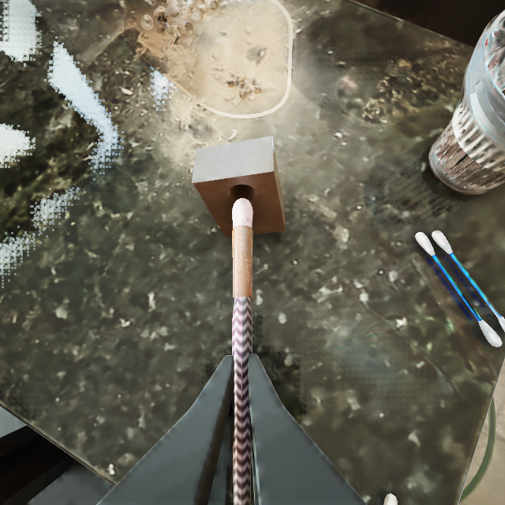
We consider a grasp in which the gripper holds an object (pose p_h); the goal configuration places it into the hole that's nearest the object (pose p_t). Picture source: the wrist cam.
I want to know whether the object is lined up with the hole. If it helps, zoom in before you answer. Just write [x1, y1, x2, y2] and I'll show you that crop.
[220, 160, 320, 260]
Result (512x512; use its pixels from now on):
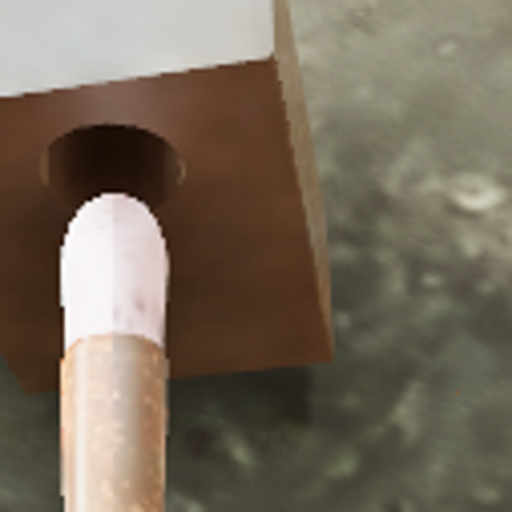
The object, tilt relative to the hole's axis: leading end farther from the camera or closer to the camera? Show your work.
Leading end at [114, 198]
20 mm back along its center line: [114, 400]
If it were straight, that would be at [111, 388]
The difference has a component of 13.1 px farther from the camera
At about 5.76 px/mm, that's 13.1 / 5.76 = 2.3 mm
Its tail end leans asin(2.3 / 20) = 7° that way, so its leading end points closer to the camera
So: Closer
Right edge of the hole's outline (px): [185, 174]
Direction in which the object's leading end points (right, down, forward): [-0.01, -0.94, 0.34]
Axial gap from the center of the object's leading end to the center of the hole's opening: 2.9 mm
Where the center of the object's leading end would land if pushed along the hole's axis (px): [115, 173]
